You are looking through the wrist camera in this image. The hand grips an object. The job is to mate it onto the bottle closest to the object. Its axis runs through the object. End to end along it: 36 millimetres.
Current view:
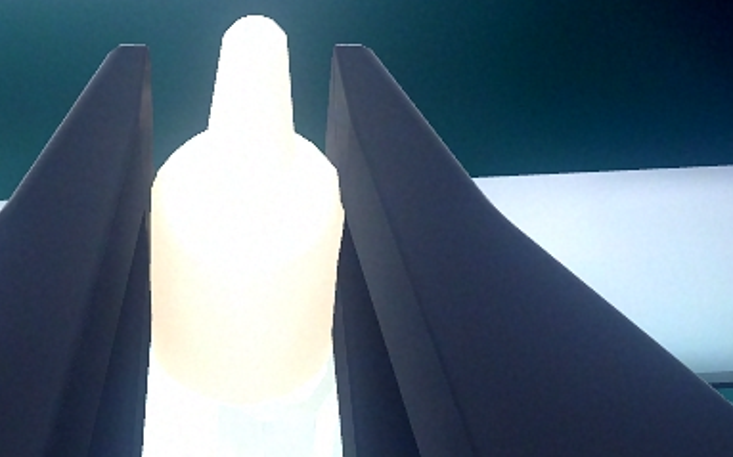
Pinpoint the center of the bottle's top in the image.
x=273, y=362

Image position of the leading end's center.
x=242, y=330

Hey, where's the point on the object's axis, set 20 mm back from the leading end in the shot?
x=242, y=178

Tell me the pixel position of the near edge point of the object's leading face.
x=237, y=406

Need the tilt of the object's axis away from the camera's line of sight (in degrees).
39

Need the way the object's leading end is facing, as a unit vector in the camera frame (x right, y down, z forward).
[0.00, 0.71, 0.70]

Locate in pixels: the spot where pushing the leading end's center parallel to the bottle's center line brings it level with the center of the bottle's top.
x=241, y=363

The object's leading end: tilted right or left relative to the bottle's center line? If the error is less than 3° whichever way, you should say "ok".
ok

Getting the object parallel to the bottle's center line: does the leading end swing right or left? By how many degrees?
1° left

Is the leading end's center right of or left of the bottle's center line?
left

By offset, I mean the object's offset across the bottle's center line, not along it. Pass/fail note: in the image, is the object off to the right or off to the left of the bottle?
Off to the left

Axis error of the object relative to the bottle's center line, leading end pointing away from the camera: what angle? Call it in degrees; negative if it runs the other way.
-5

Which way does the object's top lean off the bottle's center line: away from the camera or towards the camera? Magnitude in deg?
5° away
